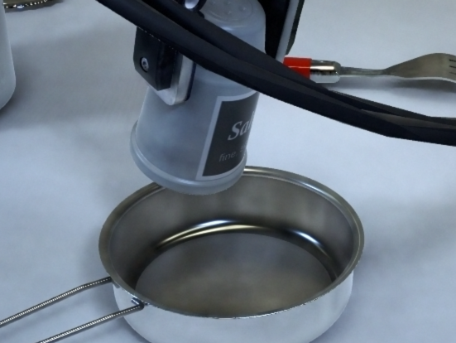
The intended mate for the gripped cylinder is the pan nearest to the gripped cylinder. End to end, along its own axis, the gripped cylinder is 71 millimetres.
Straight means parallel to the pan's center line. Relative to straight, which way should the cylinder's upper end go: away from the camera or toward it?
Its upper end should go away from the camera.
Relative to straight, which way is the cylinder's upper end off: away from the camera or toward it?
Its upper end is off toward the camera.
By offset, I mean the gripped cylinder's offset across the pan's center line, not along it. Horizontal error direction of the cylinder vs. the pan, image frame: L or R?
L
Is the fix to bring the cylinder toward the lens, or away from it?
Toward the lens, 34.1 mm.
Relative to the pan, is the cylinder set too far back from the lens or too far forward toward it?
Too far back from the lens, 34.1 mm.
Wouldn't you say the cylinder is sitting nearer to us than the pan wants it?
No
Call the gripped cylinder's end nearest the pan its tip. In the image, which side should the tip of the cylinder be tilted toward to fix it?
Right
